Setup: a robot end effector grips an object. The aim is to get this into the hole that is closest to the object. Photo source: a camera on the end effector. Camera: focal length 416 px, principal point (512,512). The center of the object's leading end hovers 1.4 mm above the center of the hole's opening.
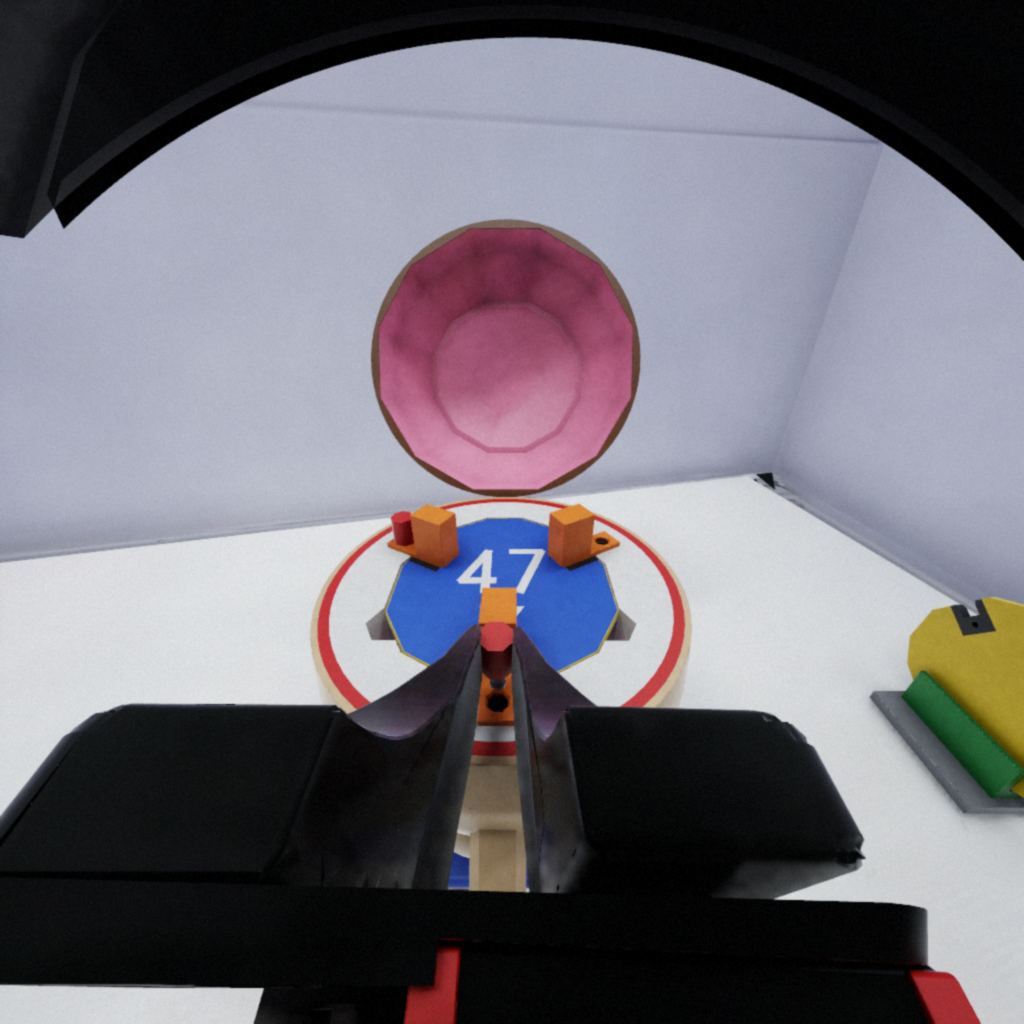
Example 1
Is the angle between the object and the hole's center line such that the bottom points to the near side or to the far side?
Far side
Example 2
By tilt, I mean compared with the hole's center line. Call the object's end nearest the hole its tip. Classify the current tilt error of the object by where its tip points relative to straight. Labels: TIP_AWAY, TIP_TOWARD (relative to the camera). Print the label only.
TIP_AWAY
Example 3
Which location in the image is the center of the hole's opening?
(497,701)
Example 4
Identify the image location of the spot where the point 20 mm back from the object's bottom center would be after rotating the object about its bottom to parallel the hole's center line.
(496,651)
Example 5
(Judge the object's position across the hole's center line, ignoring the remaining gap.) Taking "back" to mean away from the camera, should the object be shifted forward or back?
forward
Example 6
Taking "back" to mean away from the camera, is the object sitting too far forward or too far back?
too far back
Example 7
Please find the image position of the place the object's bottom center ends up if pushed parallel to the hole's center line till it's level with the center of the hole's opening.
(498,690)
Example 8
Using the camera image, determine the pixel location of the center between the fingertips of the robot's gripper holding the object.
(496,622)
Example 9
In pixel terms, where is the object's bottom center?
(498,688)
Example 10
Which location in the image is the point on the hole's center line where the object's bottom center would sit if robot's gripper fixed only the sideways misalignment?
(497,698)
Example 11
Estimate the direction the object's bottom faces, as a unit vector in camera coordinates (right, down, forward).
[0.00, 0.81, 0.59]
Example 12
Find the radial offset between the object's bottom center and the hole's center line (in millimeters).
4.5 mm
